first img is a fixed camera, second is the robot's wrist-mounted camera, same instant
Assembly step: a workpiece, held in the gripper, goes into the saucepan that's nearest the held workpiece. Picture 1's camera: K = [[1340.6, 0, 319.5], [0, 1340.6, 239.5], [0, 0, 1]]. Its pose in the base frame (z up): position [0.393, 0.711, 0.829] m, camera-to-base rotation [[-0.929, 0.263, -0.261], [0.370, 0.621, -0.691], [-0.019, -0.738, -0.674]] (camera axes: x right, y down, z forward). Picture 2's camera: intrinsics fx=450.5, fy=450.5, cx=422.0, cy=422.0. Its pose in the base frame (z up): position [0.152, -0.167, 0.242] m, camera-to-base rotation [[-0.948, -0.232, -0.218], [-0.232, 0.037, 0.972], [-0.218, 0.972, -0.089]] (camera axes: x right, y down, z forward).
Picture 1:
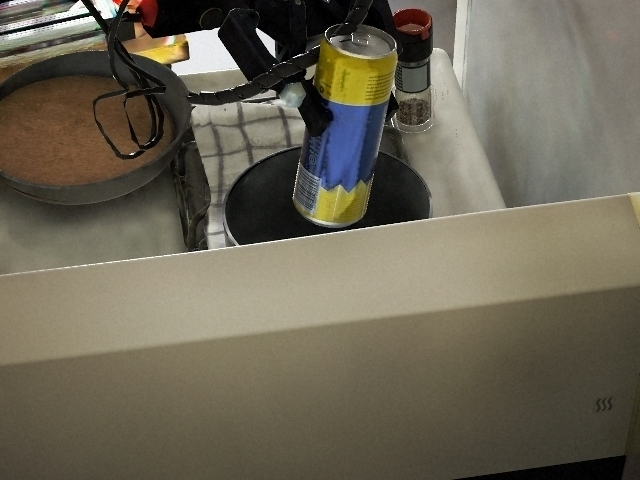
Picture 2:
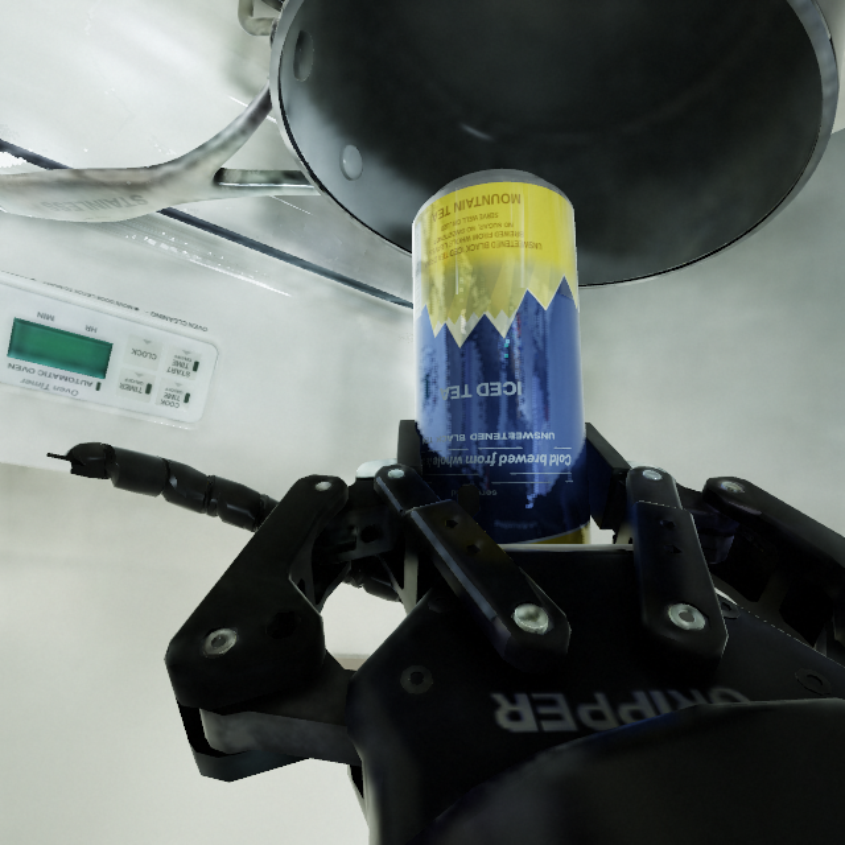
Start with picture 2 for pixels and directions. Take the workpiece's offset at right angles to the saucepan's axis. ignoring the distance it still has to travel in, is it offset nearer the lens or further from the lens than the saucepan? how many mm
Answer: further from the lens, 10 mm
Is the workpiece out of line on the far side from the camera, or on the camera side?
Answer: On the far side from the camera, 10 mm.
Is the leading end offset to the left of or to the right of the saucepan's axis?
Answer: left
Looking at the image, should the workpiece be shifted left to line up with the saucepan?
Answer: No
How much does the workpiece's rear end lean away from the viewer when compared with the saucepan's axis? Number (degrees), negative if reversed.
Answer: -0.6
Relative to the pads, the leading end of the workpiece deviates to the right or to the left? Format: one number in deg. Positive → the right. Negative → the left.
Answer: -0.9
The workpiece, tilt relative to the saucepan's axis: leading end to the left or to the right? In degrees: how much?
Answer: 13.4 deg left
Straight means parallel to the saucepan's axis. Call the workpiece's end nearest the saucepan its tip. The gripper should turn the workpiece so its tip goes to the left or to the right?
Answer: So the tip goes to the right.
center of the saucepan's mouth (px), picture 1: x=327, y=206
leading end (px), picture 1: x=328, y=211
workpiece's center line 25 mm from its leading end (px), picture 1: x=333, y=184
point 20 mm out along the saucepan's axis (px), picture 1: x=326, y=186
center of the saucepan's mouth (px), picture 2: x=517, y=182
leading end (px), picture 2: x=490, y=210
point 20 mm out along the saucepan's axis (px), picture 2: x=505, y=237
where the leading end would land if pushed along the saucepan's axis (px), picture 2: x=493, y=196
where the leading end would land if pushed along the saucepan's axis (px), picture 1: x=328, y=216
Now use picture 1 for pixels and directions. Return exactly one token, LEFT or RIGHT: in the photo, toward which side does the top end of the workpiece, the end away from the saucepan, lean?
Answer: RIGHT
